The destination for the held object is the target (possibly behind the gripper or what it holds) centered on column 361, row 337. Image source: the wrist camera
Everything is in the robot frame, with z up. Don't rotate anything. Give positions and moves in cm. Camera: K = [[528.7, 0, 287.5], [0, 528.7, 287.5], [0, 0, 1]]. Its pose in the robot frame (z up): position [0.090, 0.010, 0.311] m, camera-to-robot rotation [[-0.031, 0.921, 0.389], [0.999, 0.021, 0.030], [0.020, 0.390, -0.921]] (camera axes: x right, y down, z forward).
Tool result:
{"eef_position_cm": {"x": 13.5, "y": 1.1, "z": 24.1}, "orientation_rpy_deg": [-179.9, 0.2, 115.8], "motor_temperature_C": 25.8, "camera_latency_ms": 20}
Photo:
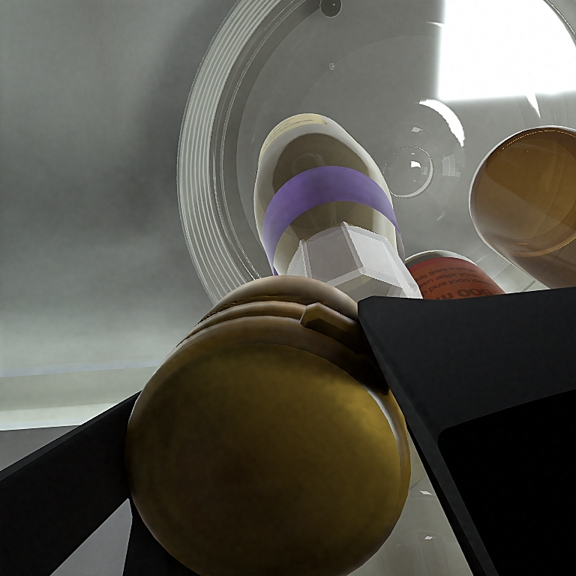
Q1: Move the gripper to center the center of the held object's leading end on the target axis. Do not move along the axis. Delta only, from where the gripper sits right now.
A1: {"x": -0.2, "y": 1.4, "z": 0.0}

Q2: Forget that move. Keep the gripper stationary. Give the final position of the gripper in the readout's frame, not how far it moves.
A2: {"x": 13.5, "y": 1.1, "z": 24.1}
